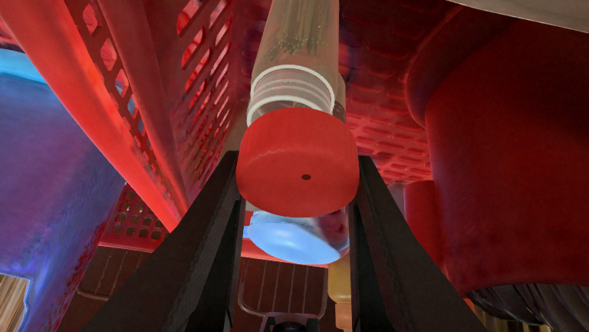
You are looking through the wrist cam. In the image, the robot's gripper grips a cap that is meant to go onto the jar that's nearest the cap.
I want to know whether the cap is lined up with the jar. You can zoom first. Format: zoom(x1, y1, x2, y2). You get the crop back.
zoom(240, 30, 440, 230)
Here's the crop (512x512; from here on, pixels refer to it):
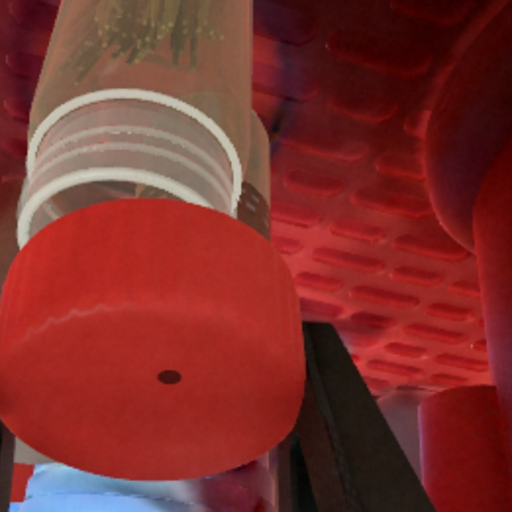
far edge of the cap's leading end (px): [137, 398]
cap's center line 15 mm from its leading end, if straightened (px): [139, 406]
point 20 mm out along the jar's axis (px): [107, 361]
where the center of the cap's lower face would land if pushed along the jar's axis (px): [156, 248]
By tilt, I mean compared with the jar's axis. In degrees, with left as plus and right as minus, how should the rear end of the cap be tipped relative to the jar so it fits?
+2°
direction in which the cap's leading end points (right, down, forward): [0.04, -0.78, 0.63]
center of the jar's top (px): [123, 254]
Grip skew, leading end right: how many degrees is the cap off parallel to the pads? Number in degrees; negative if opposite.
0
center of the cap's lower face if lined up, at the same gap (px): [113, 319]
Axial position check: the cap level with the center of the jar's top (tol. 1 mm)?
no
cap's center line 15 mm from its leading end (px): [145, 399]
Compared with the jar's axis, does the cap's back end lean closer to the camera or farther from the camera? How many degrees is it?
closer, 8 degrees
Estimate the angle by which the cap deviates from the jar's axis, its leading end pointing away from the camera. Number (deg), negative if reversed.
8
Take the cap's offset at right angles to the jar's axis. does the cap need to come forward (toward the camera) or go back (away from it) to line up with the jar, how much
back, 2.3 mm
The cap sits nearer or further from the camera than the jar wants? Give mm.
Nearer, 2.3 mm.
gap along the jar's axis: 12.7 mm
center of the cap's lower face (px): [149, 315]
